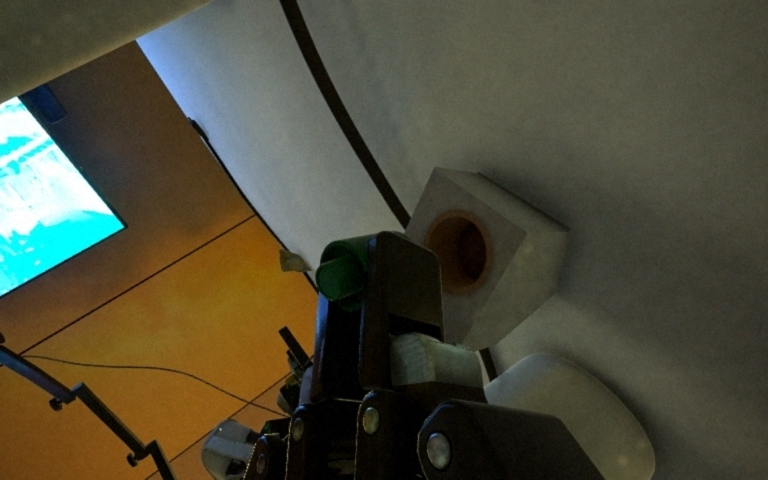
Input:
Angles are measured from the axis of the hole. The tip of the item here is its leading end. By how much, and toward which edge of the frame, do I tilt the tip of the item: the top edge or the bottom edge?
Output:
12° toward the bottom edge
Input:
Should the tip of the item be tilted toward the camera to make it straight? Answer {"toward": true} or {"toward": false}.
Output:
{"toward": true}
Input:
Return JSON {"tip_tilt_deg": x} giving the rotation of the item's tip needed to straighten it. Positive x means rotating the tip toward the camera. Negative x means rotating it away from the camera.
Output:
{"tip_tilt_deg": 3}
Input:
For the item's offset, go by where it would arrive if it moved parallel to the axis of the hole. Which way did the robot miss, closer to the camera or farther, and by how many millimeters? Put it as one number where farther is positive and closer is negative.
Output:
+5 mm
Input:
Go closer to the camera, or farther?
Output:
Closer.
